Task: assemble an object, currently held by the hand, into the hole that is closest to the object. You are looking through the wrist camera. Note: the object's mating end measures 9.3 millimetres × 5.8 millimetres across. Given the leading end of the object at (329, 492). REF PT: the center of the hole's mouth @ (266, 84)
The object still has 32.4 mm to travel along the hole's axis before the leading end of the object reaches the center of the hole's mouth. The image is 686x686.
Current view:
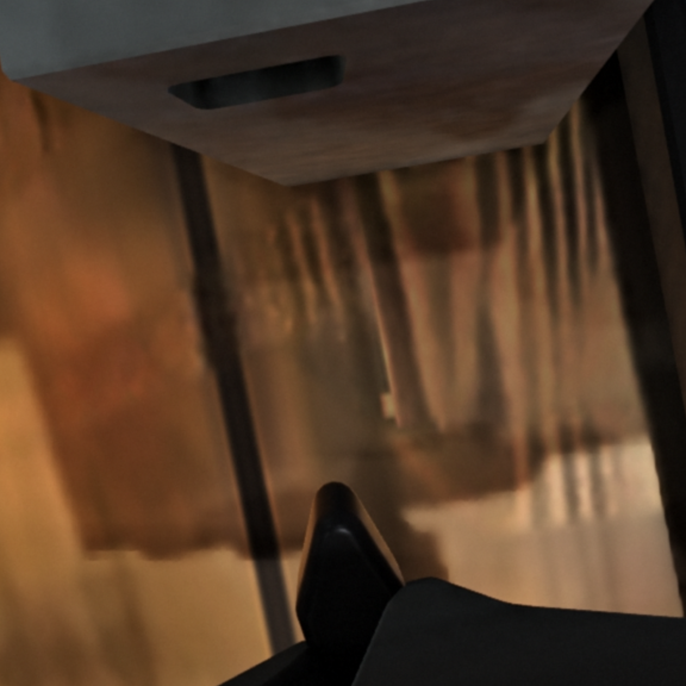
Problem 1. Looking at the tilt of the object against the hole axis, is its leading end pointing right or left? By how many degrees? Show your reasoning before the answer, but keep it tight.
Leading end at (329, 492)
10 mm back along its center line: (355, 603)
If it were straight, that would be at (349, 612)
The difference has a component of 7.3 px right
At about 12.38 px/mm, that's 7.3 / 12.38 = 0.6 mm
Its back end leans asin(0.6 / 10) = 3° that way, so its leading end points left
Final answer: 3 degrees left
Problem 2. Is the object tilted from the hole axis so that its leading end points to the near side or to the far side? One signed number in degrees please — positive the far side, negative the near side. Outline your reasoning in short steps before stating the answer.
If it were straight, the object would be seen about 105° from end-on
It's seen about 112° from end-on
Its back end leans 112 - 105 = 7° to the far side, so its leading end points to the near side
Final answer: -7
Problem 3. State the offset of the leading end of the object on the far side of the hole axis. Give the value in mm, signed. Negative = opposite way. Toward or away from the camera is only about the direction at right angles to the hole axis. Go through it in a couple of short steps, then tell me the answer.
Leading end at (329, 492), hole at (266, 84)
Gap along the axis ≈ 32.4 mm
Pushed straight in, it lands at (259, 72)
Its miss has a component of 13.1 px to the near side
Scale that way ≈ 3.15 px/mm
Offset = 13.1 / 3.15 = 4.2 mm
Final answer: -4.2
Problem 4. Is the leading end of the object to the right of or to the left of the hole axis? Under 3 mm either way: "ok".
ok
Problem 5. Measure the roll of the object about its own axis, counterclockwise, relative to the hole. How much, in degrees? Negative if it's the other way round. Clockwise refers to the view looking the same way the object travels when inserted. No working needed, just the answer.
-4
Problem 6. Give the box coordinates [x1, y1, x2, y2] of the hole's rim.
[169, 55, 346, 109]
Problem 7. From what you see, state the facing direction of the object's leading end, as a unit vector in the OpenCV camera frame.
[-0.20, -0.95, -0.25]
